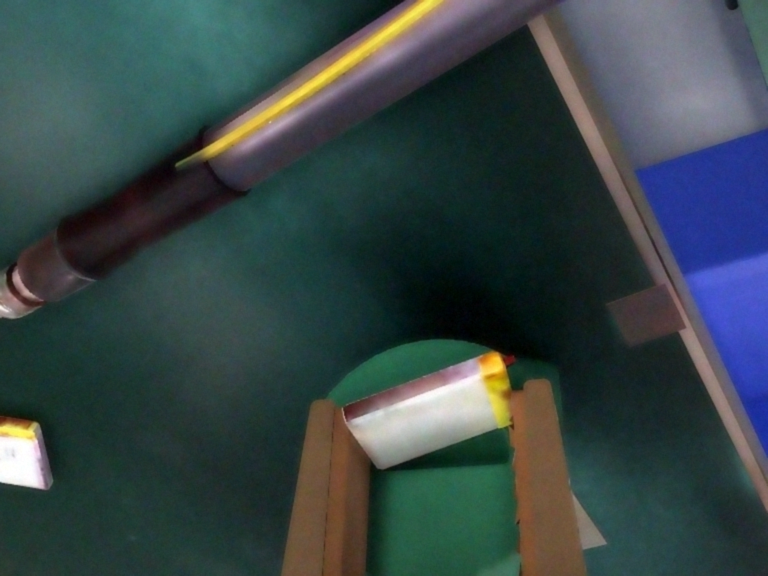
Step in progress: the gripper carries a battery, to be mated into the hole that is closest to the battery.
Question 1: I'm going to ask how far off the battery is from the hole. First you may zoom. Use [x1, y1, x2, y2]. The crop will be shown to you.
[210, 176, 610, 576]
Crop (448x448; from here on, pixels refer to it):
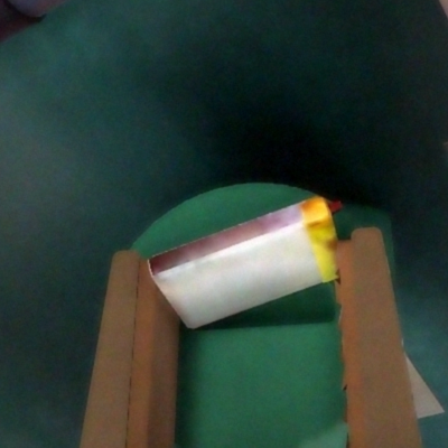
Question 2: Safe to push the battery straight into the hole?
Not yet. Turn the battery 16 deg clockwise, as seen from its tail end. Shift the battery 4.3 mm to the left. Then guide it straight in.
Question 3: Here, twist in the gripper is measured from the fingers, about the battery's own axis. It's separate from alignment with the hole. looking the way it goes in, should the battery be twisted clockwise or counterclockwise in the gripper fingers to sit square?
clockwise
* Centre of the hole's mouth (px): (241, 306)
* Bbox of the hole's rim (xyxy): [153, 279, 335, 332]
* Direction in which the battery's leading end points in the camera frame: [0.26, 0.59, 0.76]
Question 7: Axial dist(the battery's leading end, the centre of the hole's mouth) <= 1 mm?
Yes
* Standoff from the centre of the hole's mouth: 0.5 mm
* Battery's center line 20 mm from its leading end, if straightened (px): (239, 234)
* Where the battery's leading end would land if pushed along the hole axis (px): (265, 296)
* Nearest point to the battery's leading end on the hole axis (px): (241, 305)
